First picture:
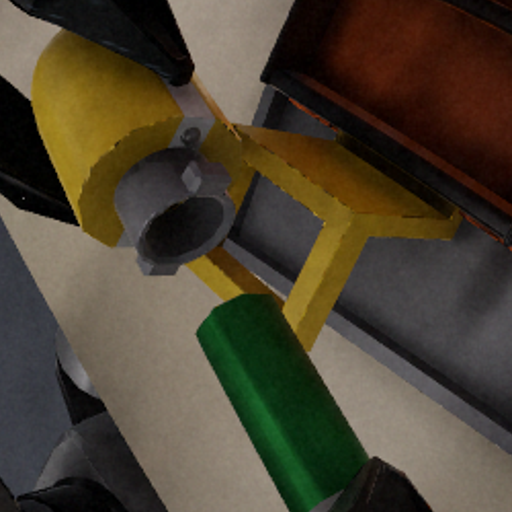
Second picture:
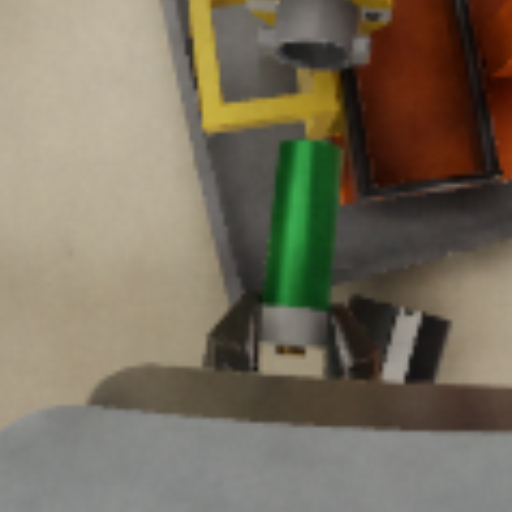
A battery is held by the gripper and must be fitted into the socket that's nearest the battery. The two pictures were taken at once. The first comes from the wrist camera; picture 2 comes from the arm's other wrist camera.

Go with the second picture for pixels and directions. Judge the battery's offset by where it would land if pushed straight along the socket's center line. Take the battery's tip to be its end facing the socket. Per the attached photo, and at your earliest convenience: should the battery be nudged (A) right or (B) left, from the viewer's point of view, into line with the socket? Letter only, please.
B
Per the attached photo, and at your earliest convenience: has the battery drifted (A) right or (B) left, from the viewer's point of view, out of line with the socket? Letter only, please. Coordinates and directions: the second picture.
A
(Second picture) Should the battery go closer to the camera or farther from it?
Farther
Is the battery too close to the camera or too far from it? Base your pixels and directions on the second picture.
Too close
